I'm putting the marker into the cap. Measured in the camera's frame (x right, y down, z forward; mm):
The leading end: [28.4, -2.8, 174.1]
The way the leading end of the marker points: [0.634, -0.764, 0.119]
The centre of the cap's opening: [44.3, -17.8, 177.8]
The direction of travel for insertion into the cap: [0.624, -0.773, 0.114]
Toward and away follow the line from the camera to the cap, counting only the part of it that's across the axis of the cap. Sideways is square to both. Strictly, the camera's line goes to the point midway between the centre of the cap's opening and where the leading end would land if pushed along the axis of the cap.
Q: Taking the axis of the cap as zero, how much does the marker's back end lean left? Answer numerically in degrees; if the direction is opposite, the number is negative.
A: 1

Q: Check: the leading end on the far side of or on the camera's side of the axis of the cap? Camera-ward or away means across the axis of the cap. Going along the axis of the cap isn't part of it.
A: Camera's side

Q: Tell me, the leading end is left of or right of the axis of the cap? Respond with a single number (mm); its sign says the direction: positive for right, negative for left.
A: -2.8
